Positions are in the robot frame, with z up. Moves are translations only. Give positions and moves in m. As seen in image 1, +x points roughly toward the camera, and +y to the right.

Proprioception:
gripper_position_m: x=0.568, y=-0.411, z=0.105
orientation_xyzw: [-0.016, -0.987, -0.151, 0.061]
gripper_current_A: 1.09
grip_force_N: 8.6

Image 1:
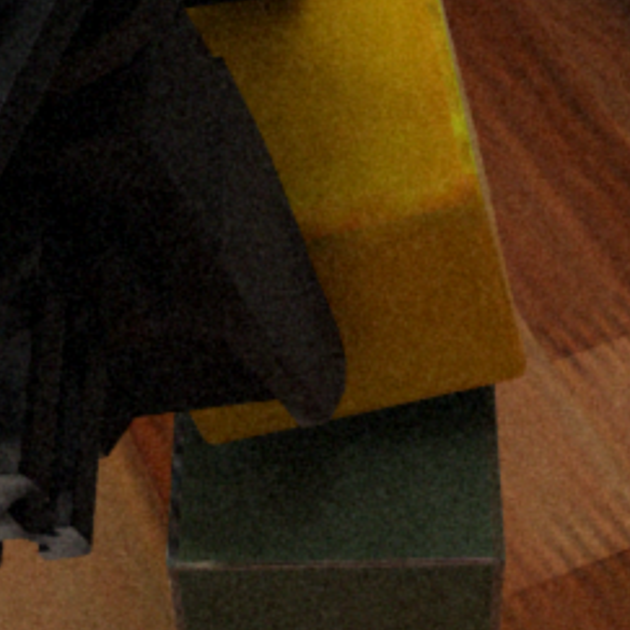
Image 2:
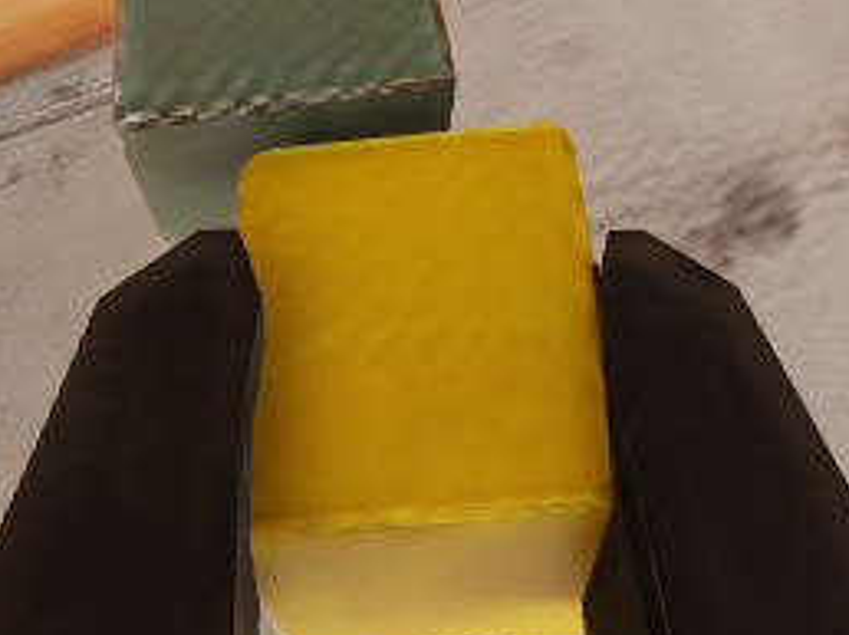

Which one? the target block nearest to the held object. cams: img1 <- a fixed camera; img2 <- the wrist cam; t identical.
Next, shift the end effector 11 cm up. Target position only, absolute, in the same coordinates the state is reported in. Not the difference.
x=0.568, y=-0.411, z=0.215
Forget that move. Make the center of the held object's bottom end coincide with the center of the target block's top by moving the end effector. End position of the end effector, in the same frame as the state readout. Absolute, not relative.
x=0.579, y=-0.412, z=0.099
